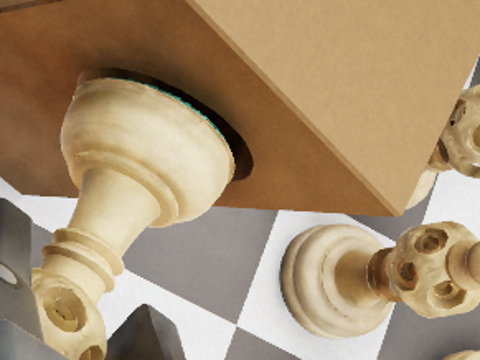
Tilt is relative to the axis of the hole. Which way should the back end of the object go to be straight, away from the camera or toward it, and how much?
Away from the camera, 6.4 degrees.
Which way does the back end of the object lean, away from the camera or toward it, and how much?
Toward the camera, 6.4 degrees.
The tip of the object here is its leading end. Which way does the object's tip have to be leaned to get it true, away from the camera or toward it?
Toward
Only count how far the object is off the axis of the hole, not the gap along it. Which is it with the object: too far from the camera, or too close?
Too close to the camera, 5.3 mm.
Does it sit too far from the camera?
No.
